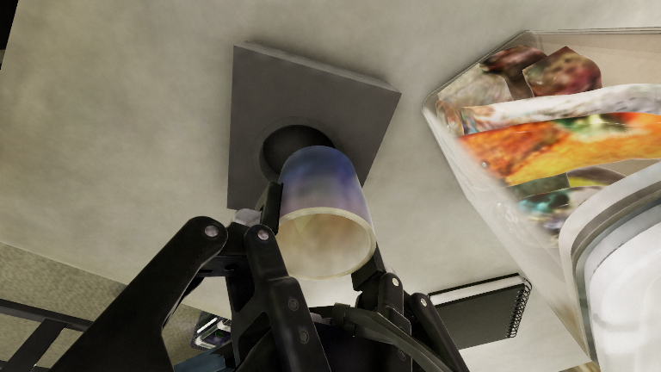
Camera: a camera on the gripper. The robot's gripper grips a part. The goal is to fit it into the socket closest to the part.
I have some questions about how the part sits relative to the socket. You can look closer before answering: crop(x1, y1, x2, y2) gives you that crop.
crop(180, 50, 410, 280)
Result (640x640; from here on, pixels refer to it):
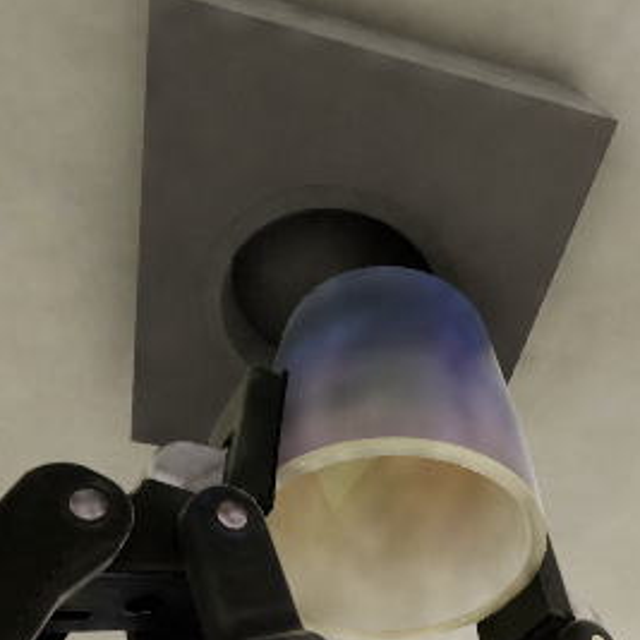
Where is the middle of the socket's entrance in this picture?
[332, 313]
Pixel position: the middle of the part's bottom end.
[385, 351]
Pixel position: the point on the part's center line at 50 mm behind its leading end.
[388, 493]
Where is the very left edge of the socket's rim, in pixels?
[220, 311]
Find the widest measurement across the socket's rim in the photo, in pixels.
220 px
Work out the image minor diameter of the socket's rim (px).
190 px
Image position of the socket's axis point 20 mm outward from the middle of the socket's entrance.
[329, 353]
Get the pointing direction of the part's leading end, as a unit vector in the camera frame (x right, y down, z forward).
[-0.05, -0.63, 0.78]
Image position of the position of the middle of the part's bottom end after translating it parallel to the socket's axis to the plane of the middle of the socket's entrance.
[384, 334]
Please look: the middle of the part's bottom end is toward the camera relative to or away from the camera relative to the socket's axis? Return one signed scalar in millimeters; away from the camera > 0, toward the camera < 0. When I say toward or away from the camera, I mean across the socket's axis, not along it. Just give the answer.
7
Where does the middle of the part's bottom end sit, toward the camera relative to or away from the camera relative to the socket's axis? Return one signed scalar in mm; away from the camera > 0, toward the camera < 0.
7
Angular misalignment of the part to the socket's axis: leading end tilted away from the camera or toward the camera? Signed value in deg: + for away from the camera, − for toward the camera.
-3.8
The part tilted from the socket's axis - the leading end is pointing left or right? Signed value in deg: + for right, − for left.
1.0
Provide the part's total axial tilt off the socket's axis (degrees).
3.9°
